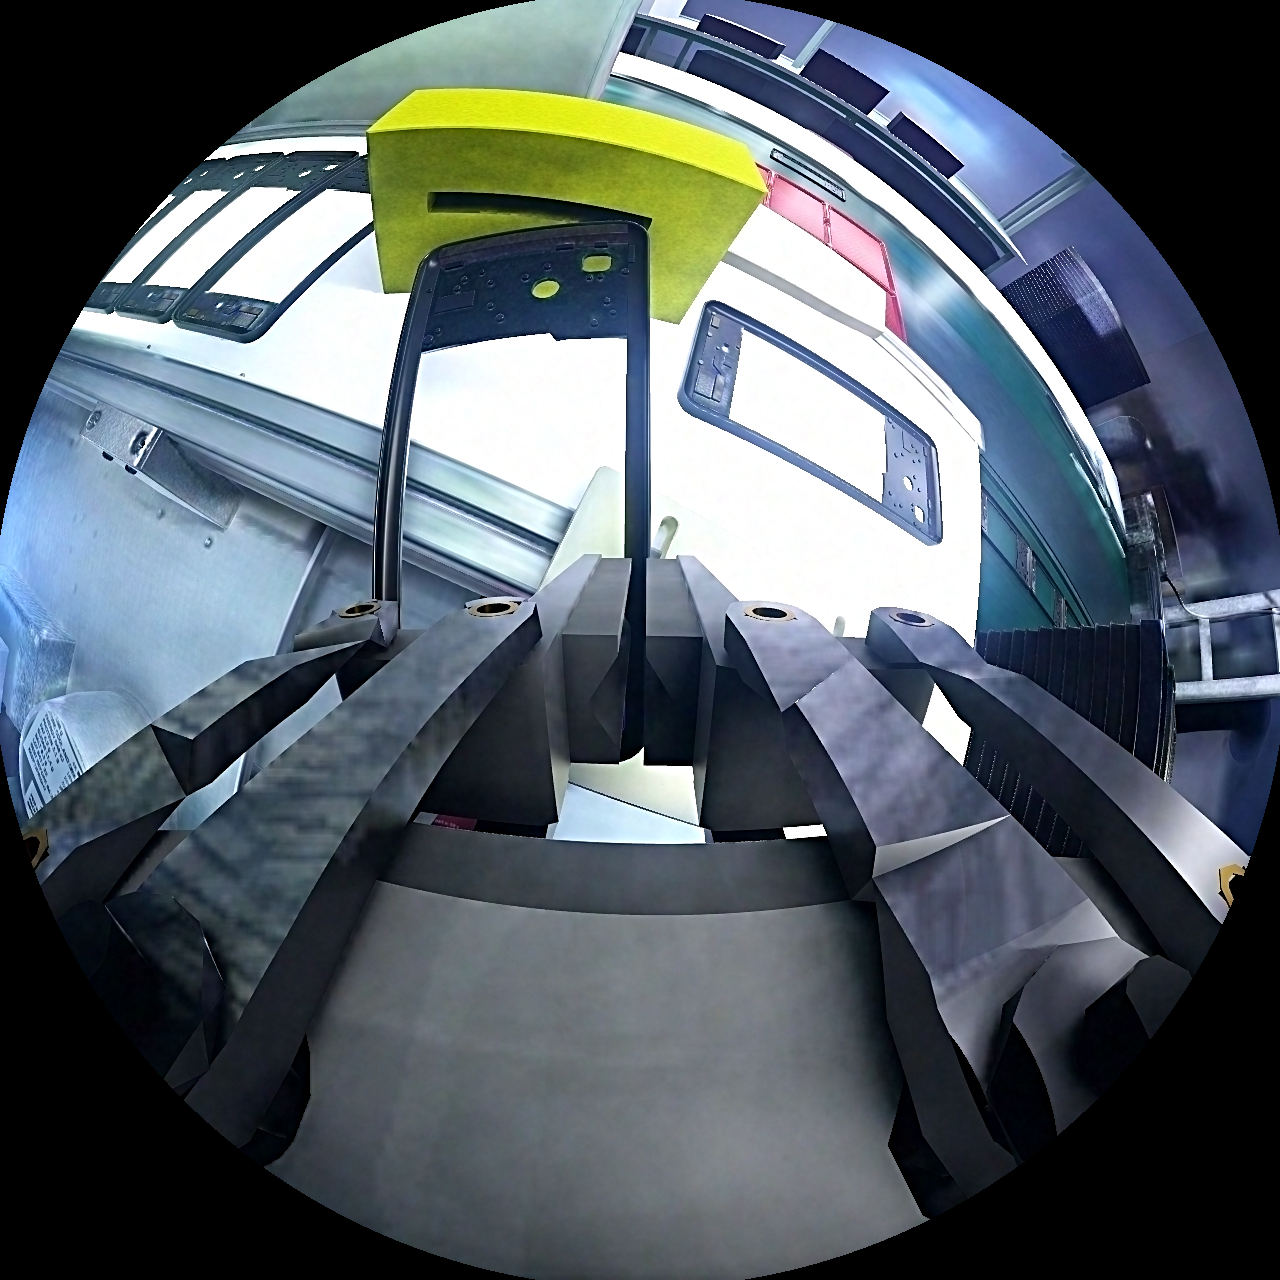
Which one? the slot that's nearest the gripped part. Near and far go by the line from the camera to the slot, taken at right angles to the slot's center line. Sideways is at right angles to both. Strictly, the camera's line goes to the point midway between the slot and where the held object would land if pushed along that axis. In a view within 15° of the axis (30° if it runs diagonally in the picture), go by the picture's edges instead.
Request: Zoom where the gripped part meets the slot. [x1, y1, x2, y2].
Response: [270, 90, 800, 620]
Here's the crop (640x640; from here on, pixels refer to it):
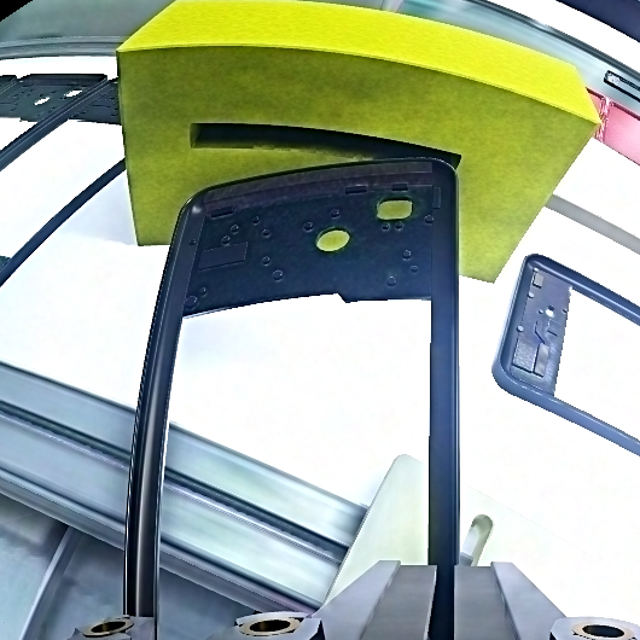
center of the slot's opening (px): [324, 142]
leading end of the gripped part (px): [316, 172]
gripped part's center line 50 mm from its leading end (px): [296, 301]
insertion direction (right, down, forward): [-0.01, -1.00, 0.09]
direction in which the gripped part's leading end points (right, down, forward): [0.00, -1.00, -0.08]
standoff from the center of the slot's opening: 1.67 cm
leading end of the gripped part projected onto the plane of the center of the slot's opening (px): [323, 146]
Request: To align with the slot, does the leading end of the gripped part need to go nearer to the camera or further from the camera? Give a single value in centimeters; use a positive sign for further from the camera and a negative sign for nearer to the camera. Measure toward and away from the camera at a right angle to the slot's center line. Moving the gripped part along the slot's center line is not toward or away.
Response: -0.18
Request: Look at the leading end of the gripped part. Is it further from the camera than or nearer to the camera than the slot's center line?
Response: further
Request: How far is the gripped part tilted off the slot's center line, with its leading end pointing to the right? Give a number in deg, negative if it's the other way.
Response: -3
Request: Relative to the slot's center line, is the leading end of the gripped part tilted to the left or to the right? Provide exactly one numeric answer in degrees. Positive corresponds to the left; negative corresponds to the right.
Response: 3
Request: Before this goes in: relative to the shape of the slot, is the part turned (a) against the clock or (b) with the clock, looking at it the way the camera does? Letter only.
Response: a
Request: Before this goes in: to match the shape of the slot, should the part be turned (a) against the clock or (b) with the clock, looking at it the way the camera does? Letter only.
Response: b
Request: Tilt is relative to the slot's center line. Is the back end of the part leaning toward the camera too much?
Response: No
